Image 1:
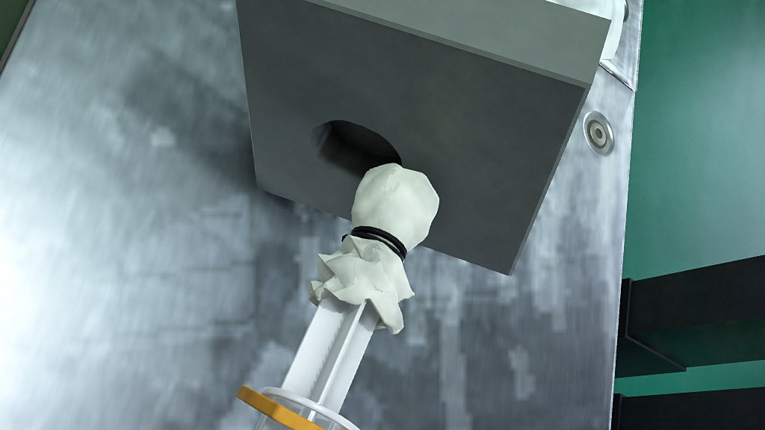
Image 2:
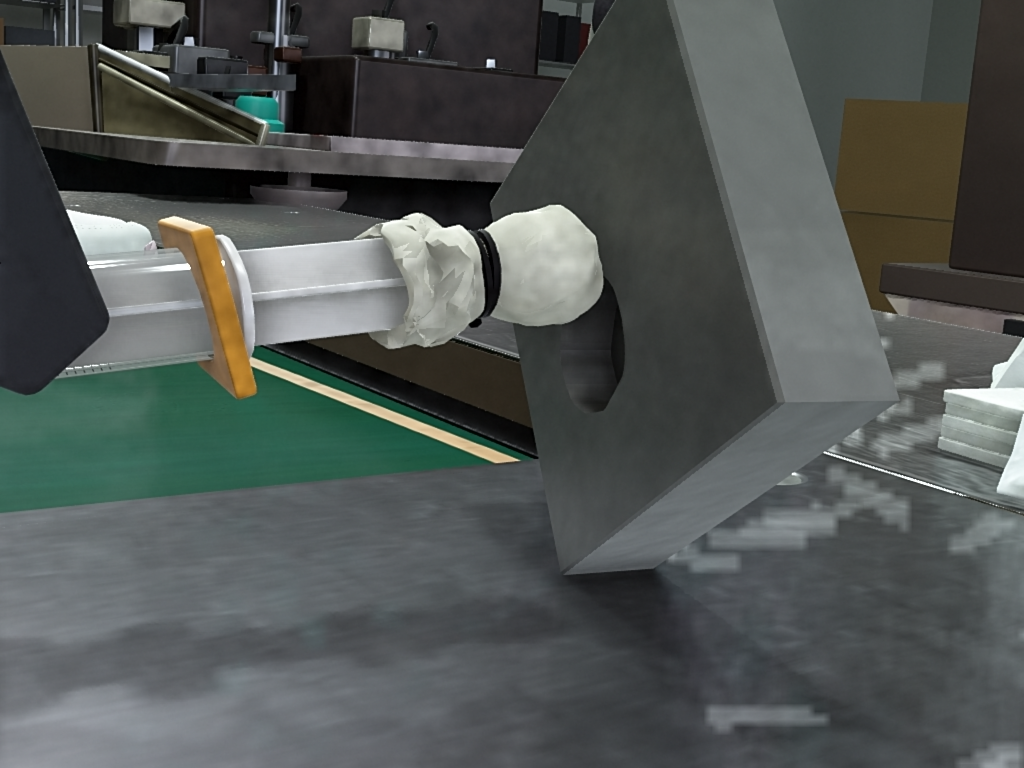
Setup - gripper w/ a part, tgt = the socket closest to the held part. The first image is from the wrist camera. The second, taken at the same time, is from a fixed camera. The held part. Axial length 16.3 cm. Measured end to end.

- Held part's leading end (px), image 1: (410, 176)
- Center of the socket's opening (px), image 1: (356, 155)
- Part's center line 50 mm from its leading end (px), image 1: (325, 368)
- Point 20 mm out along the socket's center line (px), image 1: (325, 218)
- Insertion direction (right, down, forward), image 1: [0.34, -0.79, 0.51]
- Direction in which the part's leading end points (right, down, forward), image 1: [0.37, -0.84, 0.40]
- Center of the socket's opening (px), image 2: (590, 344)
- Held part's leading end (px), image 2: (591, 263)
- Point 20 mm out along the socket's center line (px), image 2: (482, 343)
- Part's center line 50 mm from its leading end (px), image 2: (291, 295)
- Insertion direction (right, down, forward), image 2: [0.92, -0.01, 0.39]
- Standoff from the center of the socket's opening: 5 mm
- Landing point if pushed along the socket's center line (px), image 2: (620, 264)
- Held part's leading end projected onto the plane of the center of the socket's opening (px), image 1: (417, 159)
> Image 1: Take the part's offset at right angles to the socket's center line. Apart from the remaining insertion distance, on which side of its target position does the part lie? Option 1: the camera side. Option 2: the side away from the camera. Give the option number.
1
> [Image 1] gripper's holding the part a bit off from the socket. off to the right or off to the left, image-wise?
to the right
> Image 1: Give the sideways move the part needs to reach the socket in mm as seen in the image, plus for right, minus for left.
-14 mm
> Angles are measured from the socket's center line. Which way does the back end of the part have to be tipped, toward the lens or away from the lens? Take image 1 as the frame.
Toward the lens
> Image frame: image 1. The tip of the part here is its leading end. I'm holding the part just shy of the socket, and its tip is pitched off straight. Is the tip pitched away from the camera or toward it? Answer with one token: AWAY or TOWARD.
TOWARD
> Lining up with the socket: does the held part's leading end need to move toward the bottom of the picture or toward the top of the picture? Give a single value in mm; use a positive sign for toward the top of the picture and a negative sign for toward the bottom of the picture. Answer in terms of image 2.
-13
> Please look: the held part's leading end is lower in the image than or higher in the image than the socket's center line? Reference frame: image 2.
Higher
